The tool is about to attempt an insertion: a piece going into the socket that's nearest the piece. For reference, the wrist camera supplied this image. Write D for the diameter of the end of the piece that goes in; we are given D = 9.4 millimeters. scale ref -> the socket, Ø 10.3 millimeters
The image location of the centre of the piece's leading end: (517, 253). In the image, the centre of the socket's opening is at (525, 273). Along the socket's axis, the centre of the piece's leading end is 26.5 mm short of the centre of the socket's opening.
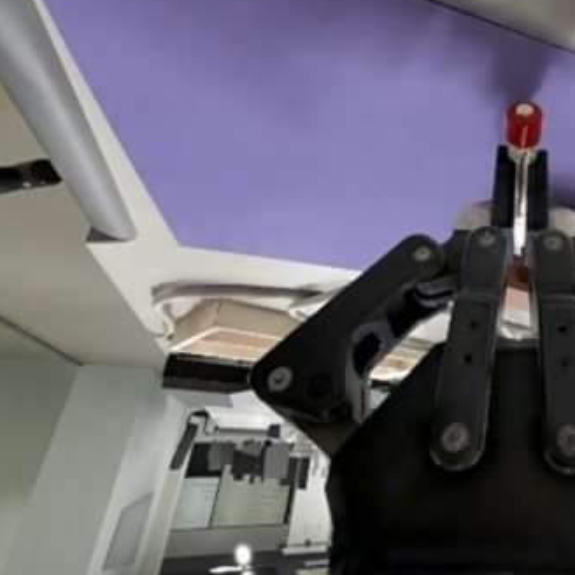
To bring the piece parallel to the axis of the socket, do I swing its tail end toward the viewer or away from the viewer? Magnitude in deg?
toward, 9.2°
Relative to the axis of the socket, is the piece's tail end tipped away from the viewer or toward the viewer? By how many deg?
away, 9.2°
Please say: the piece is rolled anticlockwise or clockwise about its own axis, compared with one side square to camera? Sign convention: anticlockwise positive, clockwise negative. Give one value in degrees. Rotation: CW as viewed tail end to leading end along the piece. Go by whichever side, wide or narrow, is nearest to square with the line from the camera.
-16.7
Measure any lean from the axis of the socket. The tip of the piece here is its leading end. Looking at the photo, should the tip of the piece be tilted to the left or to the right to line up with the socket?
To the right.
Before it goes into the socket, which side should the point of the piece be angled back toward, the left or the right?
It should be angled back toward the right.
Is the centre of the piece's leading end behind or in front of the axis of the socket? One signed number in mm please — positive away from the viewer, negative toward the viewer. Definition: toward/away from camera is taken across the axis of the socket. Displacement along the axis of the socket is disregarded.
0.5
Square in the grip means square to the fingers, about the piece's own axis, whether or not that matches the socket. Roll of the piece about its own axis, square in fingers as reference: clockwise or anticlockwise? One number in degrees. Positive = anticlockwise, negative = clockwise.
-17.4
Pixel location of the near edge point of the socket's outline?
(527, 283)
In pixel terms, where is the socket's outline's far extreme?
(523, 264)
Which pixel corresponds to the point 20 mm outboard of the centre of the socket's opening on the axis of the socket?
(522, 258)
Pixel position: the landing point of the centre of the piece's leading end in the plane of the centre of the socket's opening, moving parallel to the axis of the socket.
(522, 273)
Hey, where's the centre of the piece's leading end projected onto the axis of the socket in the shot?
(520, 253)
